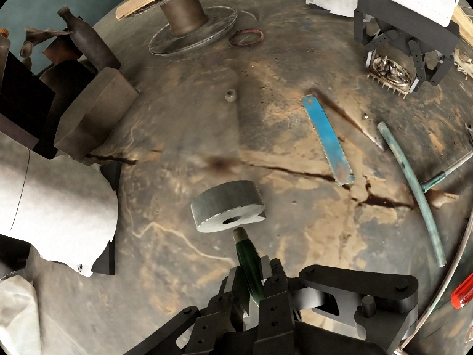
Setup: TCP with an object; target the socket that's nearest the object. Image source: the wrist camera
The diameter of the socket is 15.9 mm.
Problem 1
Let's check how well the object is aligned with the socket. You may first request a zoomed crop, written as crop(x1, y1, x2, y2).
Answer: crop(190, 190, 290, 290)
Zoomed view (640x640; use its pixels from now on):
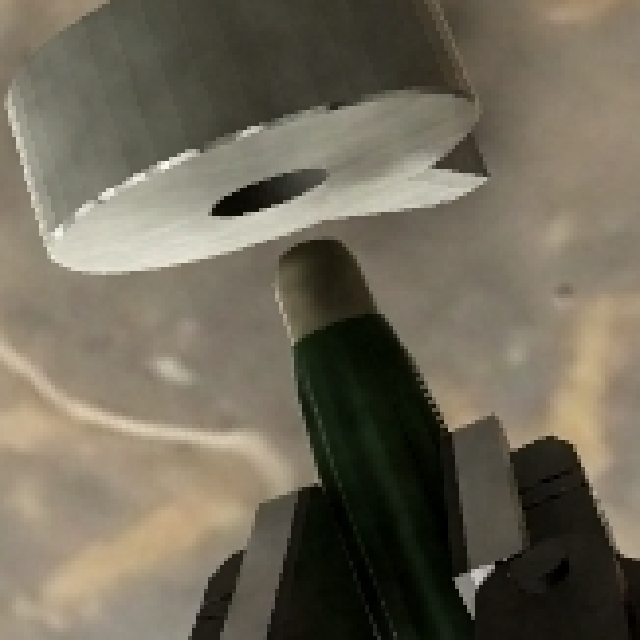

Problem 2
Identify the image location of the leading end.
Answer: (305,246)

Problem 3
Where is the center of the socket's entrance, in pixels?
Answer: (269,193)

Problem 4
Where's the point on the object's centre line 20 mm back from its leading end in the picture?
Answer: (359,390)

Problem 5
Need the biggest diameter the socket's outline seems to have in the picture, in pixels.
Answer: 125 px

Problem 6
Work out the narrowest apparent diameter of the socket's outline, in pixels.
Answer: 29 px

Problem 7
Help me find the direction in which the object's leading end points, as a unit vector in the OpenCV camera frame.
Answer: [-0.32, -0.77, 0.55]

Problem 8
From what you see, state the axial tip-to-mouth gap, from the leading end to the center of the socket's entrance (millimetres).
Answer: 8 mm

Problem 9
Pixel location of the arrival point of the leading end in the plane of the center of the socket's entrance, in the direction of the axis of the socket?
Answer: (285,191)

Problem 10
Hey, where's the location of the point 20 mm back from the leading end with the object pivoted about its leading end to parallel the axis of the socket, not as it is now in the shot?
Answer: (359,394)

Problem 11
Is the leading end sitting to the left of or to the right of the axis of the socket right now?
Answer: Right

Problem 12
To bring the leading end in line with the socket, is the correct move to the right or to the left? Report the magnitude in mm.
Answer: Left, 2 mm

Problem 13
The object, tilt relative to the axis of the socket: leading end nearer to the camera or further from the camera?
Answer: Further

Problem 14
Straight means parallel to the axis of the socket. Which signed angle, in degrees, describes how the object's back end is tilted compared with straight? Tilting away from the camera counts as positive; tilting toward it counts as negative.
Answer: -9°
